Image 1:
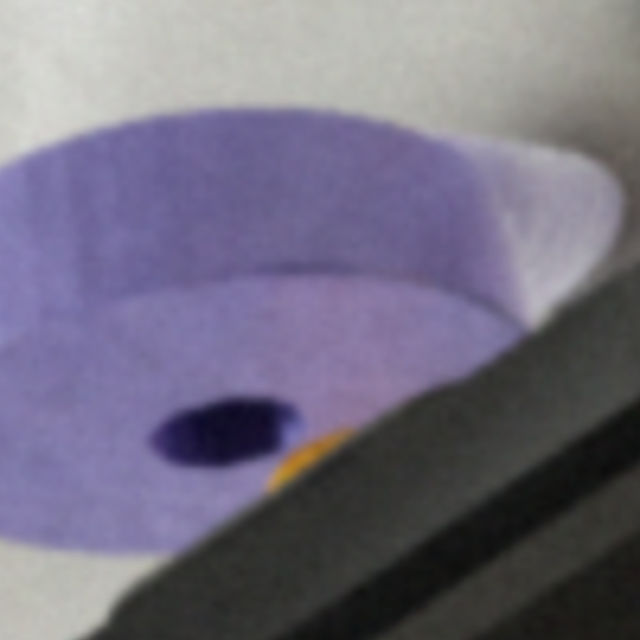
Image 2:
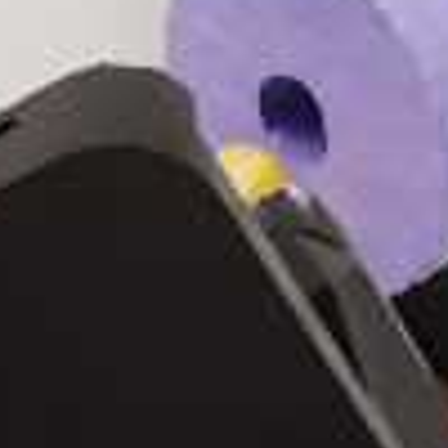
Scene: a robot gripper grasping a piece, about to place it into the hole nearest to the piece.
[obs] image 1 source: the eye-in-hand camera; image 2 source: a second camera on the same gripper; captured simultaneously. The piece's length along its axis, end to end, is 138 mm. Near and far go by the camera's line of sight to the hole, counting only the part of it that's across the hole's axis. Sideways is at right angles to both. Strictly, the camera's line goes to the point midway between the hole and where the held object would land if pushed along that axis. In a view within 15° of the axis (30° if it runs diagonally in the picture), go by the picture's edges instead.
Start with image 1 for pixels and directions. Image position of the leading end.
(322, 457)

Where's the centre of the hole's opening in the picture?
(229, 433)

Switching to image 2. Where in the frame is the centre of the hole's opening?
(292, 120)

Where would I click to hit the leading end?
(268, 171)

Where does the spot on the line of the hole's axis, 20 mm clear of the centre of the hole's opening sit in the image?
(177, 176)

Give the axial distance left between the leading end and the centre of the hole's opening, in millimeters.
3.0 mm

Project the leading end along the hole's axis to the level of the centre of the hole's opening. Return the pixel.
(284, 163)

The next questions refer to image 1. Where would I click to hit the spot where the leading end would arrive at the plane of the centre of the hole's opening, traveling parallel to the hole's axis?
(317, 426)

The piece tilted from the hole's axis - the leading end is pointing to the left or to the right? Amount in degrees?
left, 16°

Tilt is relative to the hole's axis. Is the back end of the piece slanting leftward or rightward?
It slants rightward.

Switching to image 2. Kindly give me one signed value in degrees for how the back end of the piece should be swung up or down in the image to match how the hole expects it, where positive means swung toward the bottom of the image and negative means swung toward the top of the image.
-13°

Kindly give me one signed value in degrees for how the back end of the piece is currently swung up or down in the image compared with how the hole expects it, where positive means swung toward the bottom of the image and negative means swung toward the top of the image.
+13°
